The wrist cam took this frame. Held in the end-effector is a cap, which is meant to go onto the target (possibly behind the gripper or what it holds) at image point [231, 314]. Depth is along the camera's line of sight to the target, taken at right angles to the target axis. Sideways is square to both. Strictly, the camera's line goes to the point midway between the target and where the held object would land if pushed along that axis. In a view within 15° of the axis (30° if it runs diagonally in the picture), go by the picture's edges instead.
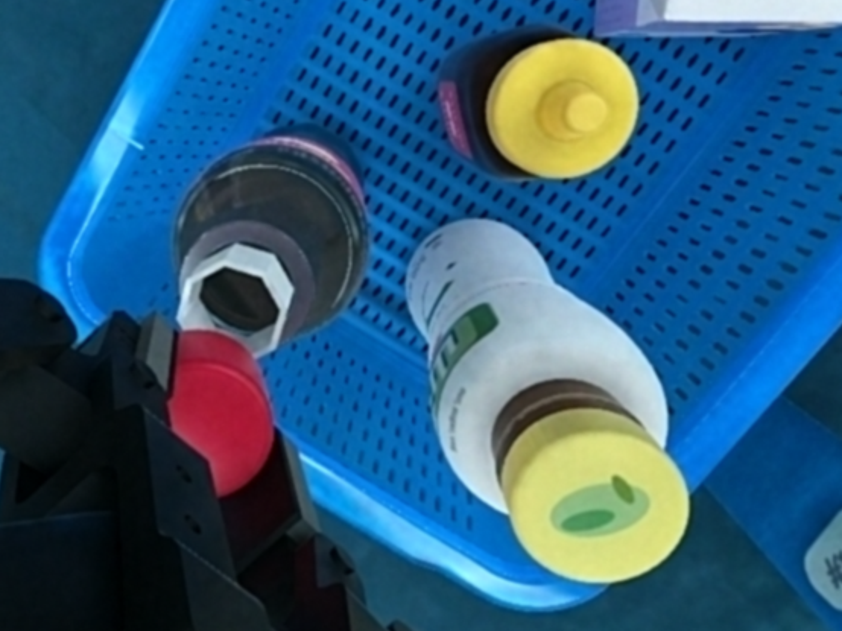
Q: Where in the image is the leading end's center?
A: (197, 394)
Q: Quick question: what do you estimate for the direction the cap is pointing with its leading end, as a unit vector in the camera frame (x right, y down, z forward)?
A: [-0.05, -0.23, 0.97]
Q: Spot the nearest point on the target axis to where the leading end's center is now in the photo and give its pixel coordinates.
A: (226, 321)
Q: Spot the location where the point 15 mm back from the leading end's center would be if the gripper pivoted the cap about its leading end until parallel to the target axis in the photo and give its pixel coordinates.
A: (182, 422)
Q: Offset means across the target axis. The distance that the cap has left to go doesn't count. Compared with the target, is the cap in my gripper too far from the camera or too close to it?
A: It's too far from the camera.
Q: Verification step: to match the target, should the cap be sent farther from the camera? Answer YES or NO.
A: NO
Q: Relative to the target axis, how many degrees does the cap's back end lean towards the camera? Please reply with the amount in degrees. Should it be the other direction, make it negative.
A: 5.5
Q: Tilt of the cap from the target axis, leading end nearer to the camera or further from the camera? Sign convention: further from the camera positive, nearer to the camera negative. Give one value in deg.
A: 5.5
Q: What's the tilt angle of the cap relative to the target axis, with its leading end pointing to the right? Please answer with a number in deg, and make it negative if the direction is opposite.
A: -10.8
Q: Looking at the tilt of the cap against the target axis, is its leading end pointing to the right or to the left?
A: Left
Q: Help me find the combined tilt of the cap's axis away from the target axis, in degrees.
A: 12.1 deg
